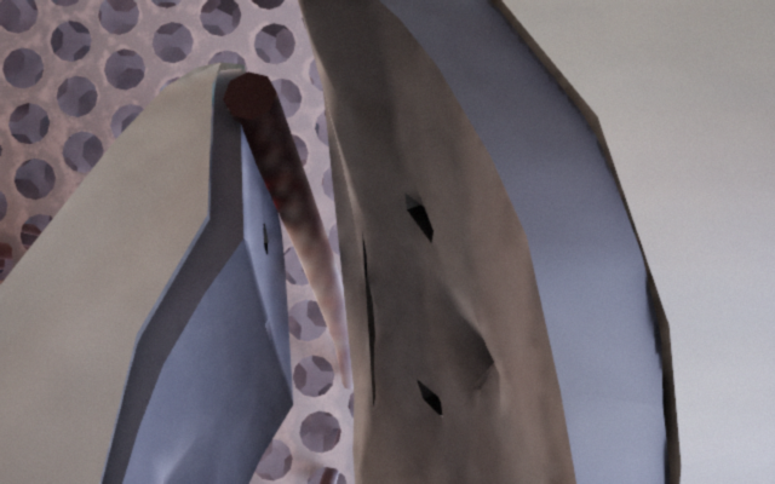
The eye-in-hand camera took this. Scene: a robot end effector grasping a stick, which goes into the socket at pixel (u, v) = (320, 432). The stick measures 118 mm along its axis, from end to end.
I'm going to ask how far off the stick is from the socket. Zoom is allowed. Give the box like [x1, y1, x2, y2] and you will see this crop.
[210, 234, 460, 484]
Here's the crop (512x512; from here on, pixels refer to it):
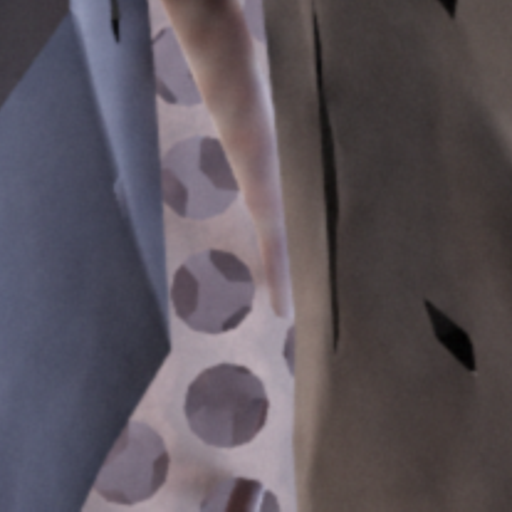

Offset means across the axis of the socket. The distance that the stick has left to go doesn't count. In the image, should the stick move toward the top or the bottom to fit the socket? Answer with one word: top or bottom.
bottom

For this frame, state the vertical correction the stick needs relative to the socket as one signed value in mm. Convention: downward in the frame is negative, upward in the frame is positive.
-10.3 mm

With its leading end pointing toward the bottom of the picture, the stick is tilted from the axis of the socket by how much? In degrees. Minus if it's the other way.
16
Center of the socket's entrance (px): [226, 405]
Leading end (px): [287, 303]
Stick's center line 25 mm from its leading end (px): [271, 258]
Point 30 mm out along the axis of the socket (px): [194, 479]
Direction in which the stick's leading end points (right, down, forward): [0.01, 0.30, 0.96]
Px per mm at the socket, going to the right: 10.6
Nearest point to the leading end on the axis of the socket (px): [222, 415]
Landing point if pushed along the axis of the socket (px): [289, 296]
